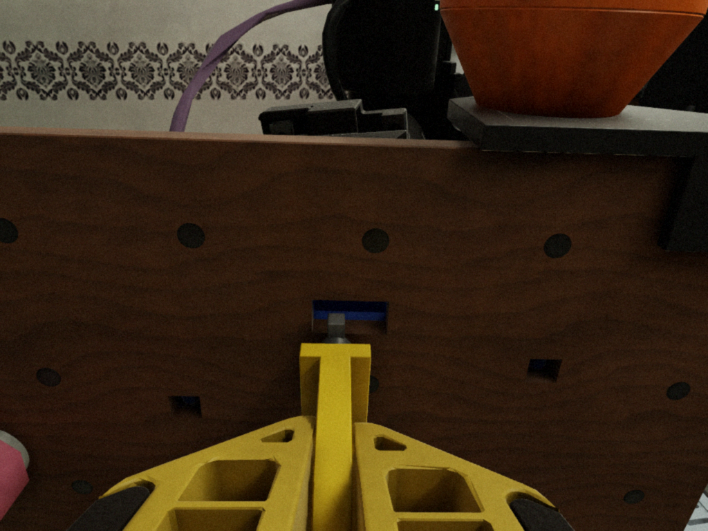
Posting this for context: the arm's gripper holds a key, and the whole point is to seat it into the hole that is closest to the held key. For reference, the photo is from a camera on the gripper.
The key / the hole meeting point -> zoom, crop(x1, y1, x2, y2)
crop(170, 221, 480, 531)
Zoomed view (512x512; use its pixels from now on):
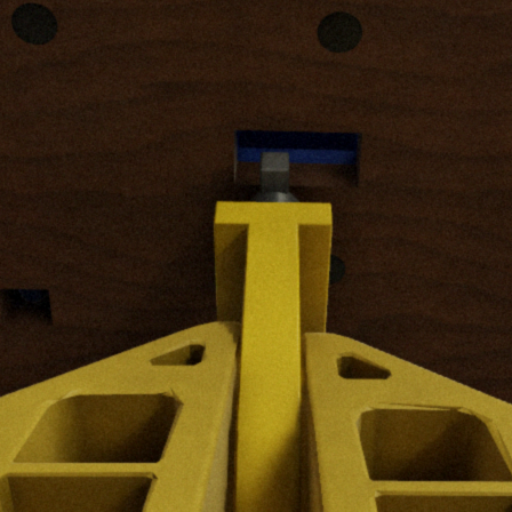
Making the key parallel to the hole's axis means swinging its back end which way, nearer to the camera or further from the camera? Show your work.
Leading end at (274, 194)
30 mm back along its center line: (270, 369)
If it were straight, that would be at (267, 351)
The difference has a component of 18.8 px further from the camera
At about 6.46 px/mm, that's 18.8 / 6.46 = 2.9 mm
Its back end leans asin(2.9 / 30) = 6° that way, so its leading end points nearer to the camera
Answer: nearer
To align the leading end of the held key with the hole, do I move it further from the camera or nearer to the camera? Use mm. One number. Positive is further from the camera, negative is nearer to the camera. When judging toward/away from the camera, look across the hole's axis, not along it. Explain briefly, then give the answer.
Leading end at (274, 194), hole at (297, 158)
Gap along the axis ≈ 1.5 mm
Pushed straight in, it lands at (274, 188)
Its miss has a component of 30.4 px further from the camera
Scale that way ≈ 5.78 px/mm
Offset = 30.4 / 5.78 = 5.3 mm
Answer: -5.3
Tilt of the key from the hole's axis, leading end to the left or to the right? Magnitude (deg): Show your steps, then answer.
Leading end at (274, 194)
30 mm back along its center line: (270, 369)
If it were straight, that would be at (267, 351)
The difference has a component of 3.3 px to the right
At about 8.84 px/mm, that's 3.3 / 8.84 = 0.4 mm
Its back end leans asin(0.4 / 30) = 1° that way, so its leading end points to the left
Answer: left, 1°
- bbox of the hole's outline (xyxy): [234, 130, 361, 186]
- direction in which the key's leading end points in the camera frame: [-0.02, -0.54, 0.84]
